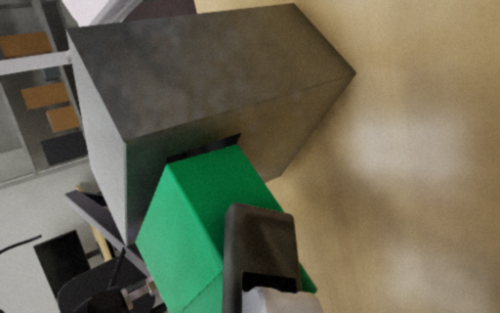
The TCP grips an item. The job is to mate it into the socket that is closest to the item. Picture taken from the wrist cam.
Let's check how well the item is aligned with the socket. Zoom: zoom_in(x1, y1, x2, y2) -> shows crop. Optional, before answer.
zoom_in(50, 63, 300, 313)
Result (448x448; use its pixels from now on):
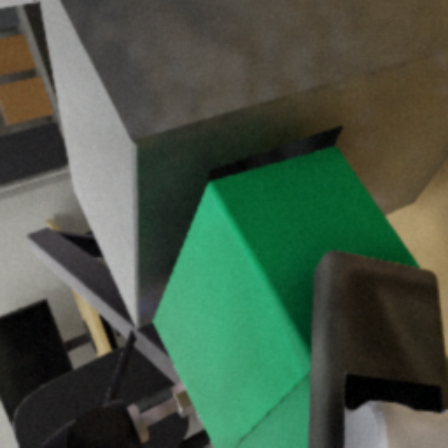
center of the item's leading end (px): [236, 241]
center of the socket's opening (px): [258, 217]
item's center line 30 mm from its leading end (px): [301, 353]
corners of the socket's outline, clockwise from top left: [209, 170], [344, 124], [288, 246], [189, 290]
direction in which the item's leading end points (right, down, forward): [-0.54, -0.77, 0.34]
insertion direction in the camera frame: [-0.52, -0.78, 0.34]
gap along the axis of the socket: 6.8 mm
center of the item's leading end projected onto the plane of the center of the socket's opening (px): [224, 217]
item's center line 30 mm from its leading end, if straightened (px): [299, 355]
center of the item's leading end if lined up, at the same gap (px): [270, 238]

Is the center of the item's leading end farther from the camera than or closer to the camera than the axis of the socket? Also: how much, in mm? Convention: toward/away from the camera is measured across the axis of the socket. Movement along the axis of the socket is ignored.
closer, 10.5 mm

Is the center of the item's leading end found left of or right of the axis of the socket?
left

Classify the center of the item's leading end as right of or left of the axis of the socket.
left

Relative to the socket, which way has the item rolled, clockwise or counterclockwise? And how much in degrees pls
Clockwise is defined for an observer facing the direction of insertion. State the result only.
clockwise, 9 deg

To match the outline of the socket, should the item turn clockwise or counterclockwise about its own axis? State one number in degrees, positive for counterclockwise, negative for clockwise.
9

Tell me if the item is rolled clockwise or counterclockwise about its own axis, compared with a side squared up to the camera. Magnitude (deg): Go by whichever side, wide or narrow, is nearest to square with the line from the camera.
clockwise, 28 deg

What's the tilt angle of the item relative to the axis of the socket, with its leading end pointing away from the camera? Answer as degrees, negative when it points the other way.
0
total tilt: 1 deg
